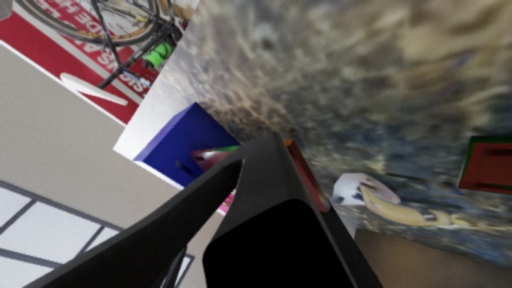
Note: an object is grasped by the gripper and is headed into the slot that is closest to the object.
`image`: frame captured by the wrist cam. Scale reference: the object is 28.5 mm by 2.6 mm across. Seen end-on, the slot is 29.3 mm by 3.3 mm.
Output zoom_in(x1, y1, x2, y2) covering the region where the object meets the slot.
zoom_in(130, 88, 330, 288)
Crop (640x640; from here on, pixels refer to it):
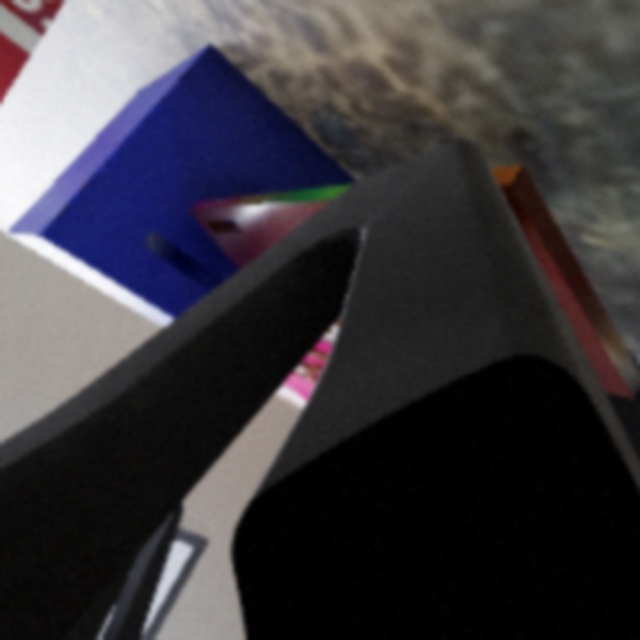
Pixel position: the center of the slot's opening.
x=208, y=279
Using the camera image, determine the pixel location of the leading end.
x=238, y=258
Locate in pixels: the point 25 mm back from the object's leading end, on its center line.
x=297, y=264
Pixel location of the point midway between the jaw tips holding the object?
x=500, y=272
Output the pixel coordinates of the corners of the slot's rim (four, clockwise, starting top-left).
x=152, y=230, x=266, y=309, x=258, y=323, x=140, y=245
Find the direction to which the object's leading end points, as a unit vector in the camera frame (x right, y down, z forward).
[-0.63, 0.07, 0.77]
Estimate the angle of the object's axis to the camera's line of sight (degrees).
22.8 degrees
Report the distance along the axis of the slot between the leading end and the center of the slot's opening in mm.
1 mm
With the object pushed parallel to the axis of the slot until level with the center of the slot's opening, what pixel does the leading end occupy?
x=236, y=258
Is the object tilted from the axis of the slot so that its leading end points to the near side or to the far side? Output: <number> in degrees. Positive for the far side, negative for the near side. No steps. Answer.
1.4
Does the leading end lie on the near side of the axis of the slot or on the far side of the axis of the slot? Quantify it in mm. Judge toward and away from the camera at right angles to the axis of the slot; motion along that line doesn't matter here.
far side, 5 mm
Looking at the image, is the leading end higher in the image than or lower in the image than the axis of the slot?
higher
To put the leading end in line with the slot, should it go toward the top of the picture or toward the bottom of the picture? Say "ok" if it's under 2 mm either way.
down
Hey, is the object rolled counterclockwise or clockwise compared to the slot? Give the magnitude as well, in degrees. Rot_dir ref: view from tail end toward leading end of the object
clockwise, 12.5 degrees
